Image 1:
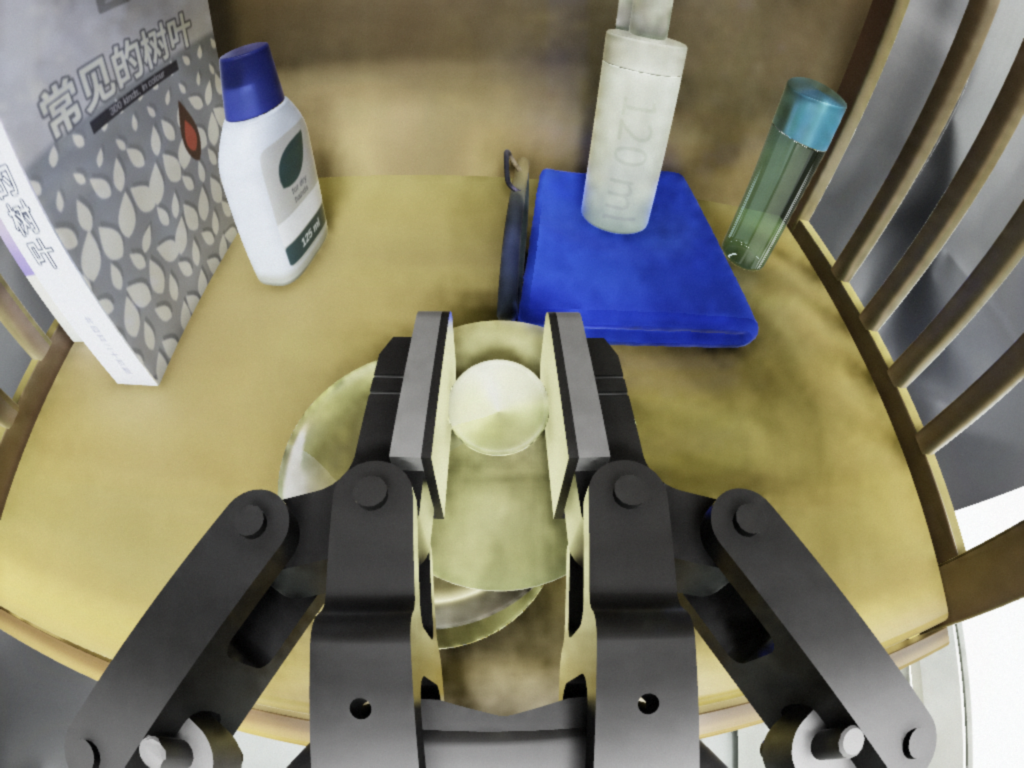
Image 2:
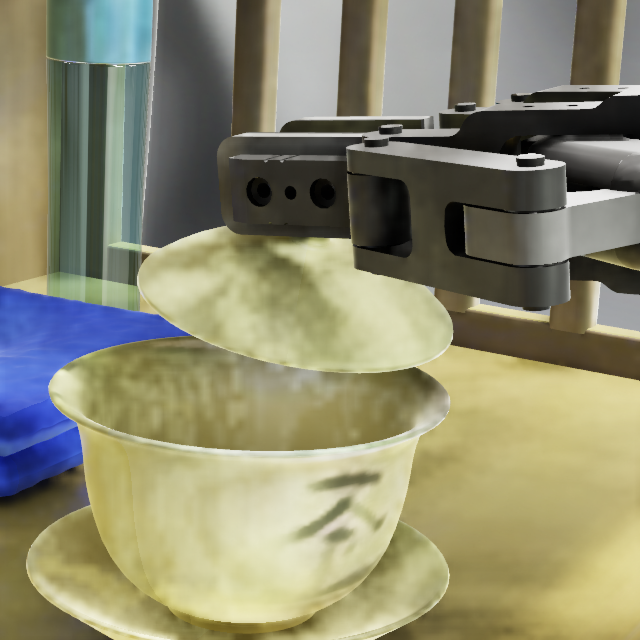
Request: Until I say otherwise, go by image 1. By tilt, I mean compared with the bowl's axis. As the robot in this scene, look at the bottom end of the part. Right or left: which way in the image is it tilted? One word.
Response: right
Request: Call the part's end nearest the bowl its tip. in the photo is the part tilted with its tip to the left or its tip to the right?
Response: right
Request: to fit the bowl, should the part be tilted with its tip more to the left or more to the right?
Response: left
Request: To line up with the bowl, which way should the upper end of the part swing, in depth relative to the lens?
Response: Away from the lens
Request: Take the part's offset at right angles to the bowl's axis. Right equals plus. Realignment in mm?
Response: -22 mm
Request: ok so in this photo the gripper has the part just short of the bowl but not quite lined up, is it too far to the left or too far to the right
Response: too far to the right
